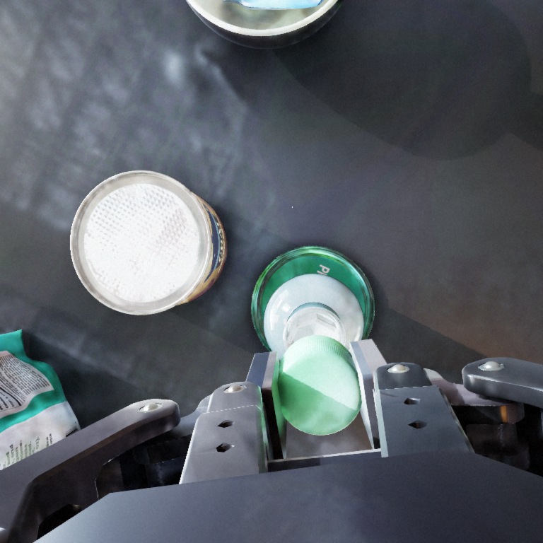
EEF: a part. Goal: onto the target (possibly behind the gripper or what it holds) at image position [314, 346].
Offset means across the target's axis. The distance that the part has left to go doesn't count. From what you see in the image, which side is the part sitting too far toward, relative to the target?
The right
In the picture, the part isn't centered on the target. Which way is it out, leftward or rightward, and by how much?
Rightward, 1 mm
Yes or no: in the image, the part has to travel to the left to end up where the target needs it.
Yes
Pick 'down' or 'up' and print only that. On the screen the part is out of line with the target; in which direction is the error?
down
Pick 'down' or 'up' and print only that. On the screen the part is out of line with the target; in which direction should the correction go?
up
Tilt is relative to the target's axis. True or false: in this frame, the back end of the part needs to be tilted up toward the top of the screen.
True
